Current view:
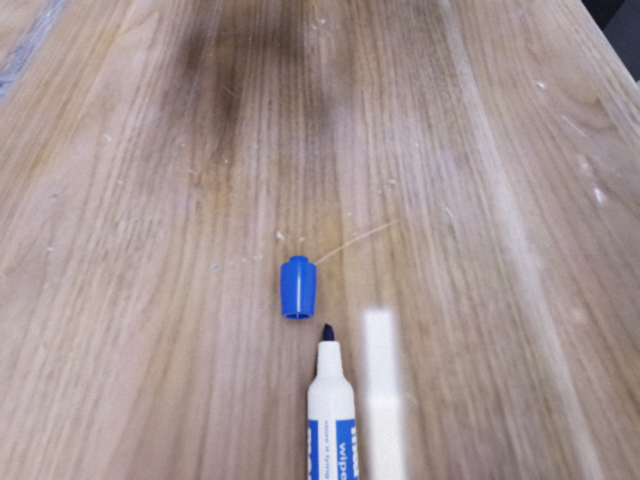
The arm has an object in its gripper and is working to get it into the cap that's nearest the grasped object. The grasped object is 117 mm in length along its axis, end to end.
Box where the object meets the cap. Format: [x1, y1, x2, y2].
[260, 280, 410, 430]
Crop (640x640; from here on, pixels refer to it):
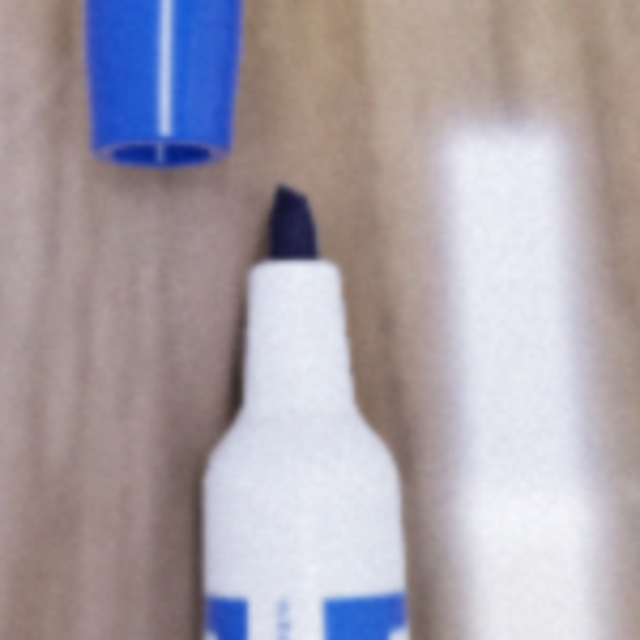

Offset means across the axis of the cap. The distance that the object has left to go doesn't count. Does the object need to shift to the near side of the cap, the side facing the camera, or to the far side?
far
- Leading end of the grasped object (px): (285, 180)
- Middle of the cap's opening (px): (161, 154)
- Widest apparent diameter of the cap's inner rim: 99 px
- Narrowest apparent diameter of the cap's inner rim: 20 px
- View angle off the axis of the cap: 78°
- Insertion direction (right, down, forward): [-0.02, -0.90, 0.44]
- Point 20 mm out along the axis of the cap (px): (157, 355)
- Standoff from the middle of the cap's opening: 4 mm
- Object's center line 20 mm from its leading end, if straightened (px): (291, 392)
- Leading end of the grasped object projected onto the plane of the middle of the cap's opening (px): (285, 144)
